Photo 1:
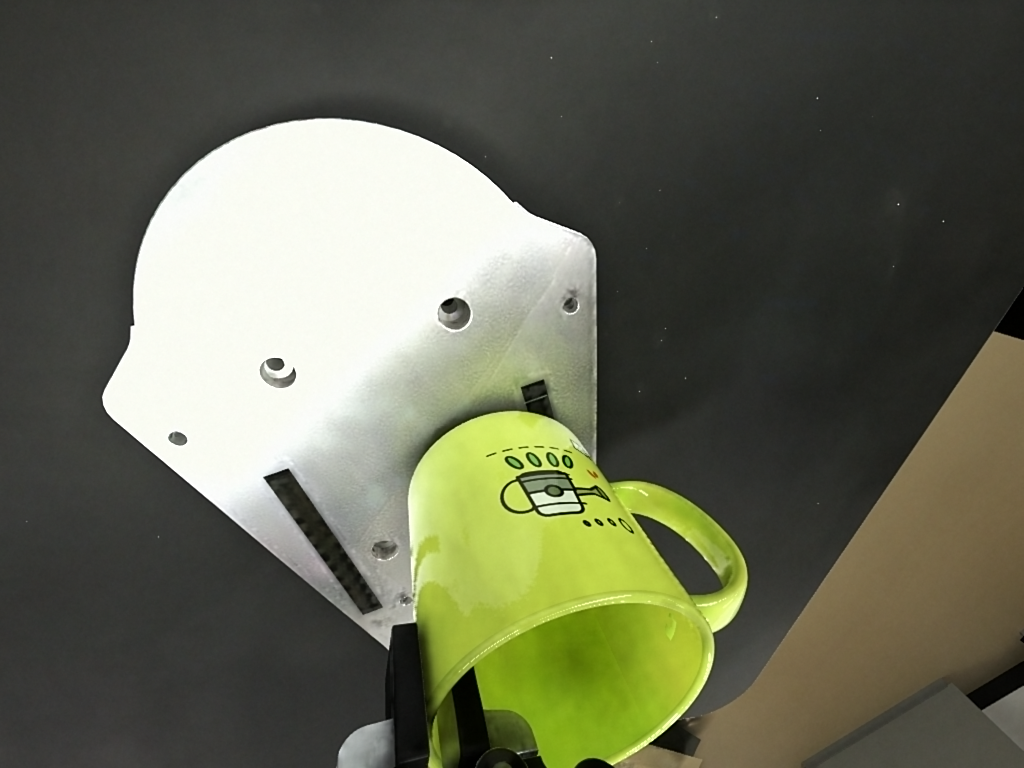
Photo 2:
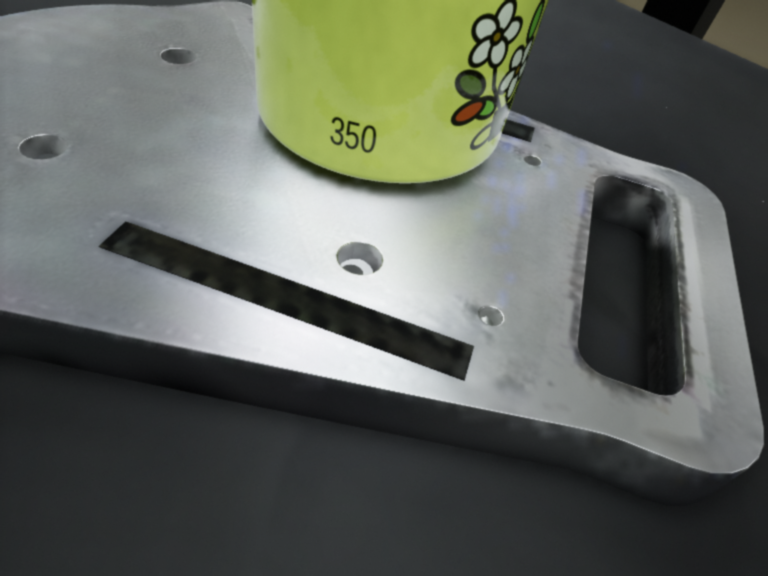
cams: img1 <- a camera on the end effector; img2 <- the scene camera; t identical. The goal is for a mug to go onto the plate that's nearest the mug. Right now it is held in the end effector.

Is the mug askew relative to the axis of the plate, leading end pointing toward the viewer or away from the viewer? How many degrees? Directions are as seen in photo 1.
0.8° away
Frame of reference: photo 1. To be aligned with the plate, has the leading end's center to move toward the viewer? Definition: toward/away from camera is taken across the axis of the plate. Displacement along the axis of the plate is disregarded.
Yes
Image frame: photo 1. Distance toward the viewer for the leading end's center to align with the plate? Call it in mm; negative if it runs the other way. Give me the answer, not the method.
11.7
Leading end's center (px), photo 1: (501, 488)
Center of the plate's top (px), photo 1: (429, 475)
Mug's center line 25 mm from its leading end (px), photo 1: (514, 526)
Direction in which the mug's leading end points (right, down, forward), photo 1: [-0.24, -0.43, 0.87]
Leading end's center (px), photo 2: (380, 114)
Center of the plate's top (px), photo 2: (302, 156)
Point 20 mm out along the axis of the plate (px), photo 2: (304, 99)
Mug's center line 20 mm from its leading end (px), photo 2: (388, 57)
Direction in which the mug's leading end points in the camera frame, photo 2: [-0.14, 0.67, 0.73]
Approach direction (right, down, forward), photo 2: [-0.14, 0.65, 0.74]
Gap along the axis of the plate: 5.8 mm
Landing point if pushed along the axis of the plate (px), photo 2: (378, 129)
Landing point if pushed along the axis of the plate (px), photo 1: (498, 480)
